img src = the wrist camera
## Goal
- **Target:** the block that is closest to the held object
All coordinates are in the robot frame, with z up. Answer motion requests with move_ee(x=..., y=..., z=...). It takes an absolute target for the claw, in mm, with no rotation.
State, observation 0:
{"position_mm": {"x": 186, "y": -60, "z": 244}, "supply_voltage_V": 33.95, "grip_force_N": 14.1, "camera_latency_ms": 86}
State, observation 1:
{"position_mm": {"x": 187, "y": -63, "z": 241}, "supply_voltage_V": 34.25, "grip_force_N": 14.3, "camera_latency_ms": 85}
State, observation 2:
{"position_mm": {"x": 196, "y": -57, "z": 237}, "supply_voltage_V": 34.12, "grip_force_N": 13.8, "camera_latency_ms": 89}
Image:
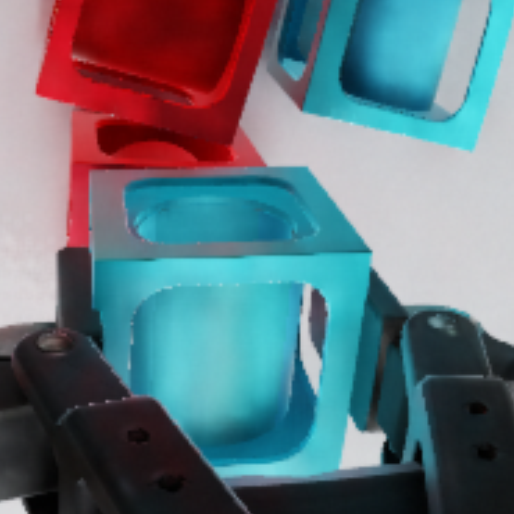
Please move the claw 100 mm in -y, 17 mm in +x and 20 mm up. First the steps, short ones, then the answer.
Now at {"x": 196, "y": -57, "z": 237}
Move by {"x": 17, "y": -100, "z": 20}
x: 196 + 17 = 213
y: -57 - 100 = -157
z: 237 + 20 = 257
=> move_ee(x=213, y=-157, z=257)
